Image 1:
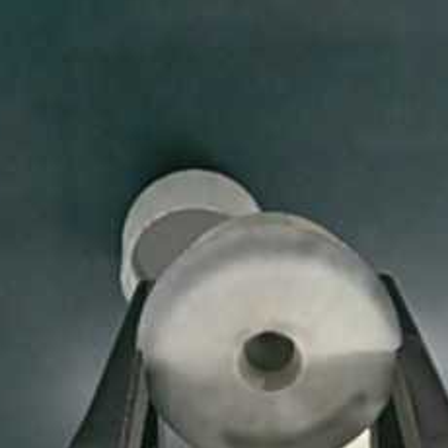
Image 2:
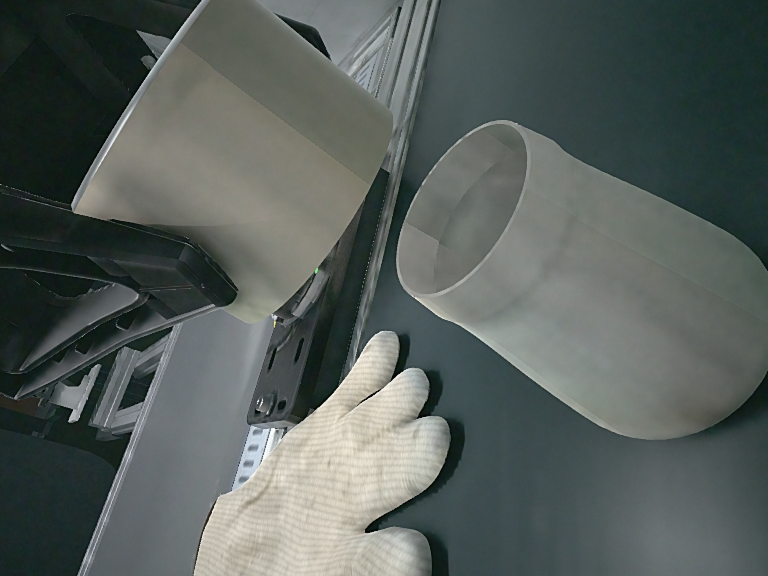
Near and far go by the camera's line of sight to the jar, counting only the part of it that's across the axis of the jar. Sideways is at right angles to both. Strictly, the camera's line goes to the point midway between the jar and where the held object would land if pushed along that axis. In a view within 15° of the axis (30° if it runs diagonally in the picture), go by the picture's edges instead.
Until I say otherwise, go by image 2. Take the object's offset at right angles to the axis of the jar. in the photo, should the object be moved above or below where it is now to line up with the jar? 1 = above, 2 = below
1
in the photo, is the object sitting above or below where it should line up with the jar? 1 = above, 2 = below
2
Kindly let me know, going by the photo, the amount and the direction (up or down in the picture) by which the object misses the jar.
Down, 16.0 mm
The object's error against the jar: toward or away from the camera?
Toward
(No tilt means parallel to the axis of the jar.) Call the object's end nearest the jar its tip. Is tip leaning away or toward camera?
toward
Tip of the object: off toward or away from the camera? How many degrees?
Toward, 4°
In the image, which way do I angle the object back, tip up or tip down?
Tip up
